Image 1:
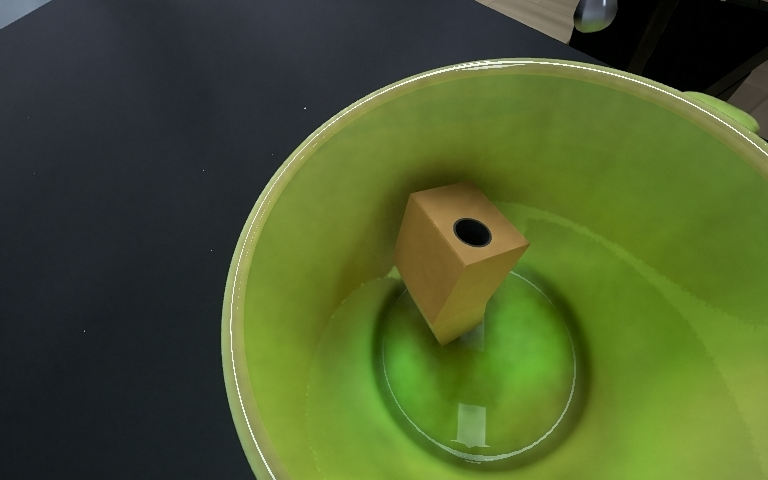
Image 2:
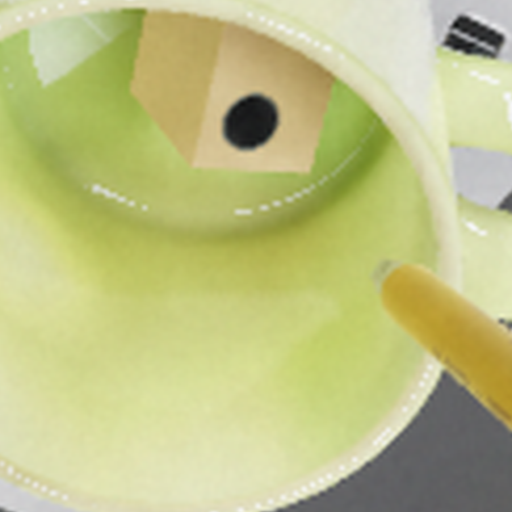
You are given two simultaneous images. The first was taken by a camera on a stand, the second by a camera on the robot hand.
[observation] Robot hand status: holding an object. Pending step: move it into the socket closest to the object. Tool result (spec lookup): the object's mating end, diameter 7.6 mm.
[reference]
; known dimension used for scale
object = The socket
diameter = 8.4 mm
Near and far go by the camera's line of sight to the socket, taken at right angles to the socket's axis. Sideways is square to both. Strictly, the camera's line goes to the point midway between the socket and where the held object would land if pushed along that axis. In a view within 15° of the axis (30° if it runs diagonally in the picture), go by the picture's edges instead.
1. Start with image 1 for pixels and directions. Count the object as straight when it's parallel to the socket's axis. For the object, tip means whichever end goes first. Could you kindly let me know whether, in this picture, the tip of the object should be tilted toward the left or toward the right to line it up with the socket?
The tip should be tilted toward the left.
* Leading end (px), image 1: [592, 29]
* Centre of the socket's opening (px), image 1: [472, 232]
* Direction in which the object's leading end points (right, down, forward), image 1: [0.22, 0.74, 0.63]
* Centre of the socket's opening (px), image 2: [250, 122]
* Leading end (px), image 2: [386, 274]
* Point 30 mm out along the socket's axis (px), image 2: [335, 217]
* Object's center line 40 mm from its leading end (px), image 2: [481, 353]
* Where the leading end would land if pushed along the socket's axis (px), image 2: [257, 129]
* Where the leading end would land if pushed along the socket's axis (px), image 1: [479, 233]
